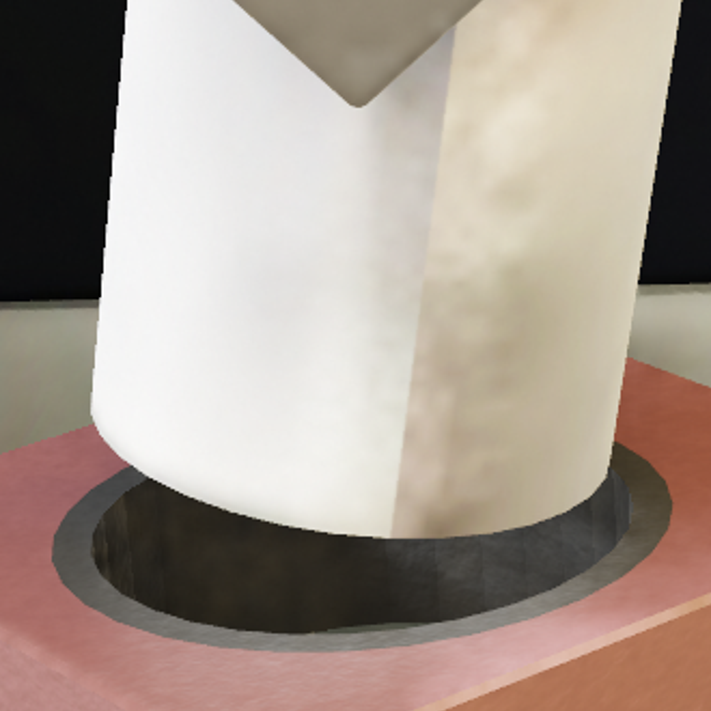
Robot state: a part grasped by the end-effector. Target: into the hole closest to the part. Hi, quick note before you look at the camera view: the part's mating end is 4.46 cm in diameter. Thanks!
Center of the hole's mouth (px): (362, 520)
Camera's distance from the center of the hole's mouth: 33.6 cm
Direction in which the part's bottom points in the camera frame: [-0.13, 0.93, 0.35]
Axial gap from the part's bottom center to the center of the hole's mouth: 7.3 mm
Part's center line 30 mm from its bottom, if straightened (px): (322, 100)
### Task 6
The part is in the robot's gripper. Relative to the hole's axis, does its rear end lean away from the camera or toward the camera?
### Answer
Toward
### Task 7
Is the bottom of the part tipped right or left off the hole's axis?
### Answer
Left
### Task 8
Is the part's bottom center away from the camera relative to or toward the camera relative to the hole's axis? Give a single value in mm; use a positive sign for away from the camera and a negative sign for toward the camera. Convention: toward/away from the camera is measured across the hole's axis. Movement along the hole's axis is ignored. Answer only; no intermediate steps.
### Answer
1.0
